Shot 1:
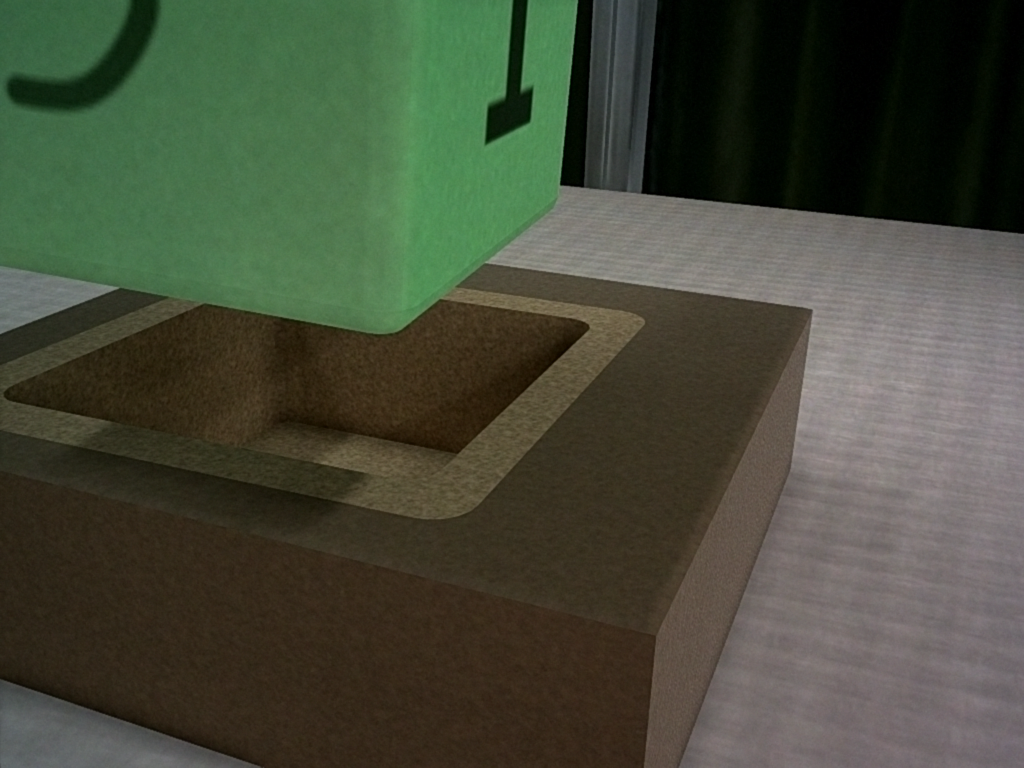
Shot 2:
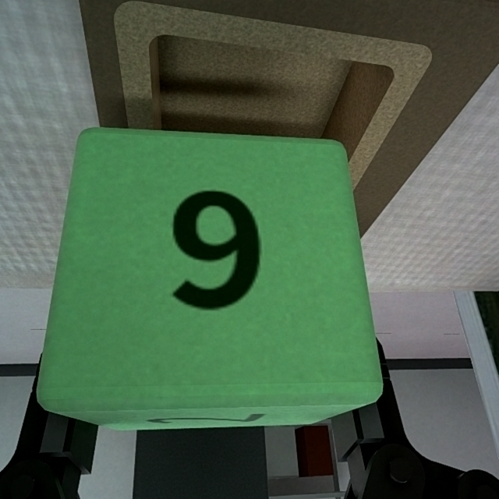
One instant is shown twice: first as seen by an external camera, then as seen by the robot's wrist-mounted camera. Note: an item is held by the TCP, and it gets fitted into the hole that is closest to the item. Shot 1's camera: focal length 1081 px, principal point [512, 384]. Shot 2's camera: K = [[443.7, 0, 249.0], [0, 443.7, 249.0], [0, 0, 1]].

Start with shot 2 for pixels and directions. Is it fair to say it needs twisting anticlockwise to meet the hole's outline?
No
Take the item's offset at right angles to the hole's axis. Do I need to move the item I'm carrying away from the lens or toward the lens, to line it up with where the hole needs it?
I need to move it away from the lens.
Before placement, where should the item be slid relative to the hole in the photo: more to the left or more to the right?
It should be slid more to the right.
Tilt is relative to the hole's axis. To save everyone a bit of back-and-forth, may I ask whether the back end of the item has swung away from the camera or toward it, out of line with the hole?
Away
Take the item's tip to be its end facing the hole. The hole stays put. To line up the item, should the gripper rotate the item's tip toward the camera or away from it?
Rotate the tip 3° away from the camera.
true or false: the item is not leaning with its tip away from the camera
true
